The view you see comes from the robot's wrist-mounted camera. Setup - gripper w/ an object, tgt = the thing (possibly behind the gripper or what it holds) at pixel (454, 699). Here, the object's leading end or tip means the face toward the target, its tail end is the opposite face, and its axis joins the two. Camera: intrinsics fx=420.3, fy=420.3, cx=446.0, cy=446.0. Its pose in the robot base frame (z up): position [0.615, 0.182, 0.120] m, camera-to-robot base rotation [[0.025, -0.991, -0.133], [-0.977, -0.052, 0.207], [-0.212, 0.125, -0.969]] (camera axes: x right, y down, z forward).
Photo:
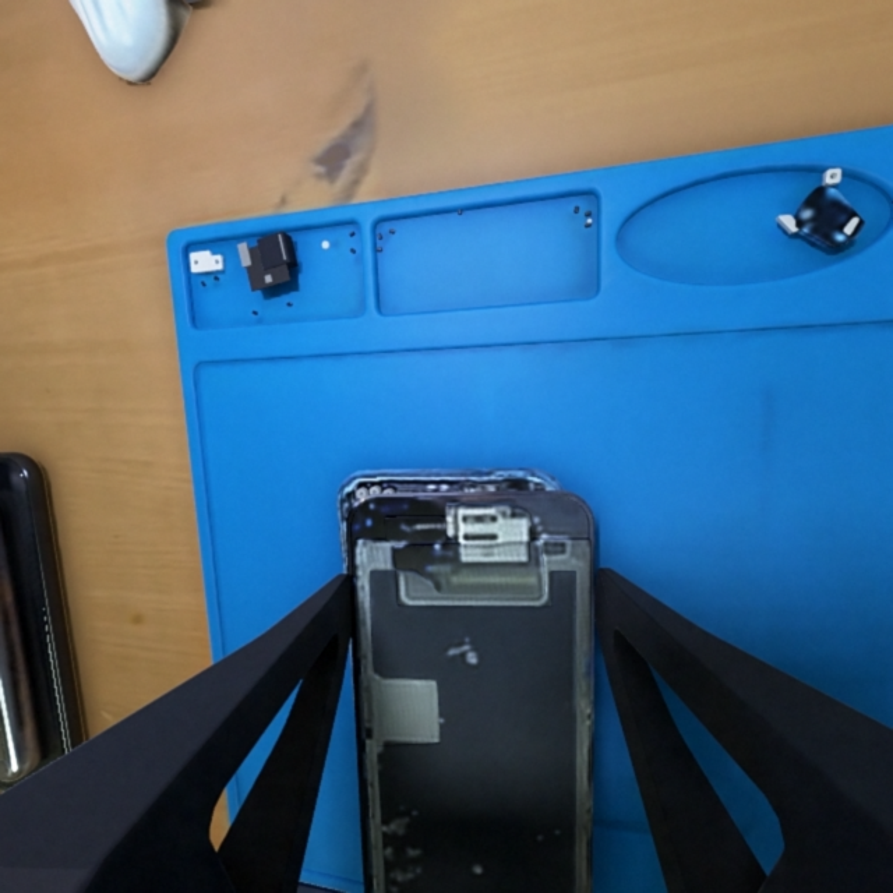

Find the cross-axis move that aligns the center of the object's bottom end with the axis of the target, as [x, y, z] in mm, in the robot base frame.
[3.2, 6.5, 0.0]

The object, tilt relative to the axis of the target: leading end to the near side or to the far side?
far side

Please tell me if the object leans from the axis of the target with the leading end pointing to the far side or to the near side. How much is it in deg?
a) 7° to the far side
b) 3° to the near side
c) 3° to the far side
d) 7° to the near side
c

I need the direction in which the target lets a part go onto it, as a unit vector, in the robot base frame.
[0.00, 0.00, -1.00]

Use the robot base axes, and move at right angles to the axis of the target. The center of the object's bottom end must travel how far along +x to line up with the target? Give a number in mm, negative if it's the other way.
+3.2

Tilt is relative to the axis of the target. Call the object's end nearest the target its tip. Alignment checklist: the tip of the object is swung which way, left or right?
left

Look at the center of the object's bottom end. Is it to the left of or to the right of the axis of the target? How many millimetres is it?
right, 7.0 mm

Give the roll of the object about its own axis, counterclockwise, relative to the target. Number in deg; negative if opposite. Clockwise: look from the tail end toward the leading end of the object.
-1

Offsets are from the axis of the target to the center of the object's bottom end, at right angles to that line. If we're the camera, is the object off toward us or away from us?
away from us

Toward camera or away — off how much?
2.0 mm away from the camera.

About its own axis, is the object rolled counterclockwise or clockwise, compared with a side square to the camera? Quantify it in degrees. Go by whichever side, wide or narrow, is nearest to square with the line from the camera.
counterclockwise, 2°

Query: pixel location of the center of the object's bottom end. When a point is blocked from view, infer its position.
(472, 732)

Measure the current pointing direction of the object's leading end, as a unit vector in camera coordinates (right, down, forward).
[0.07, -0.11, 0.99]

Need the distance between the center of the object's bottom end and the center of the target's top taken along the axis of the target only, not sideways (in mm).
7.6 mm

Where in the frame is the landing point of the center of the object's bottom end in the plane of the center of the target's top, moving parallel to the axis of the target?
(476, 712)
